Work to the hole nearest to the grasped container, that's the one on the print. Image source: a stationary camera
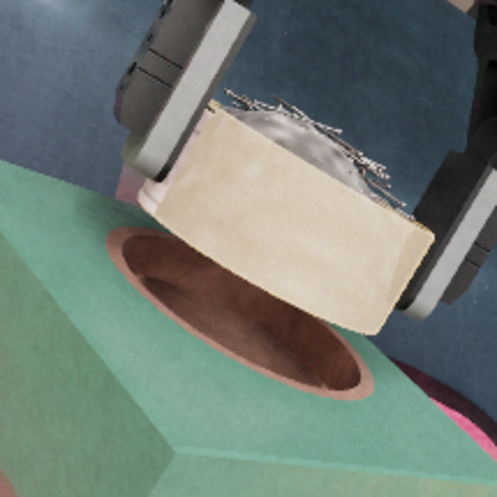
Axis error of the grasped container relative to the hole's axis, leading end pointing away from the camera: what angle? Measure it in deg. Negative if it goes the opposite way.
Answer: -6.2
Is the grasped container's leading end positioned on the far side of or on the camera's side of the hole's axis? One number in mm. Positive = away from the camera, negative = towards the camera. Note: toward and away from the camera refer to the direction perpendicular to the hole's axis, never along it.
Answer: -6
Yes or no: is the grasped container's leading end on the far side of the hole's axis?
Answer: No
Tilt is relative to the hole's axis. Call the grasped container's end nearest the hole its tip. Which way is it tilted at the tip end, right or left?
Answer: right
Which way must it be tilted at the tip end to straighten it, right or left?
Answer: left
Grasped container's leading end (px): [260, 265]
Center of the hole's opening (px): [246, 310]
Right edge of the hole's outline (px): [361, 378]
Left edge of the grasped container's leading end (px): [138, 195]
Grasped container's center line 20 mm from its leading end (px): [307, 185]
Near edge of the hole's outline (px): [224, 347]
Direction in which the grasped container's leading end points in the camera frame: [-0.52, 0.85, 0.09]
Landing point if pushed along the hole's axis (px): [232, 311]
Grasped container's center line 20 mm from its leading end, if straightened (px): [308, 187]
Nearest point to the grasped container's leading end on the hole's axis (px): [274, 265]
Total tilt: 6.4°
